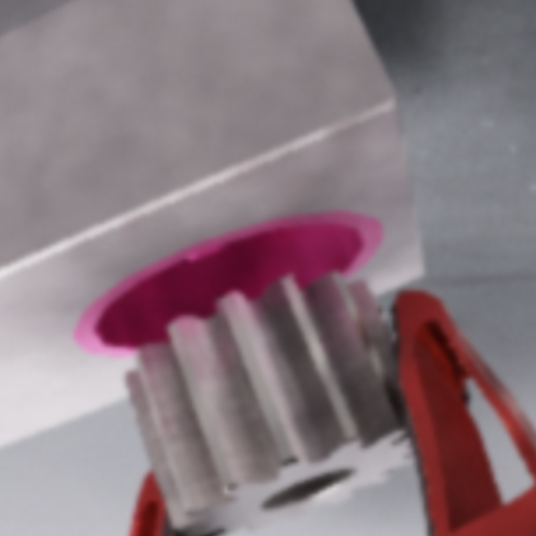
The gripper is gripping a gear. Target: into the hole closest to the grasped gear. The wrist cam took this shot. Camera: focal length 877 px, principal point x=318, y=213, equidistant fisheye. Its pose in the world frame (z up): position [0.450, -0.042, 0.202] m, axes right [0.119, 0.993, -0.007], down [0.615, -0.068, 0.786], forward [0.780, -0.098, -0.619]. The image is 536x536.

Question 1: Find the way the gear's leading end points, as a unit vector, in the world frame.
[-0.18, -0.35, -0.92]
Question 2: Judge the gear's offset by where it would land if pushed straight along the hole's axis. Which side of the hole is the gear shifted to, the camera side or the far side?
The far side, 3.0 mm.
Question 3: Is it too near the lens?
No
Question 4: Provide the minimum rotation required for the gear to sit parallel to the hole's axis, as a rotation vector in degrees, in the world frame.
[0, 8, -3]
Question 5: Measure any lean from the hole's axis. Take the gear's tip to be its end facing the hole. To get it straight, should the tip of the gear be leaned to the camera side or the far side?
Lean it 8° to the camera side.
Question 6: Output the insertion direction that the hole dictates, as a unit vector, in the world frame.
[-0.32, -0.33, -0.89]
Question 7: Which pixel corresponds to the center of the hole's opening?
x=231, y=292
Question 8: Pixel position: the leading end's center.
x=251, y=342
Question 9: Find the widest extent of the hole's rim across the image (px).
284
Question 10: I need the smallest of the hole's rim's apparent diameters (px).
84
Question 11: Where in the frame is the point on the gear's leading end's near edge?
x=232, y=289
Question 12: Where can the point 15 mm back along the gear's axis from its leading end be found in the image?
x=284, y=427
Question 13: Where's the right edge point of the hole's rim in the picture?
x=364, y=243
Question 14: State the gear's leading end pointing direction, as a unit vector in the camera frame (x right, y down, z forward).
[-0.36, -0.81, 0.46]
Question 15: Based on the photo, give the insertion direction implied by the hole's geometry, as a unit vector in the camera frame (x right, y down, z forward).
[-0.36, -0.87, 0.33]
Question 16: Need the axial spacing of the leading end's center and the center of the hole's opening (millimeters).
8.1
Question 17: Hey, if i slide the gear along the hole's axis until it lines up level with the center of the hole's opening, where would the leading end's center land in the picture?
x=234, y=296
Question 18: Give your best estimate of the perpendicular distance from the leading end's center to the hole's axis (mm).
3.0
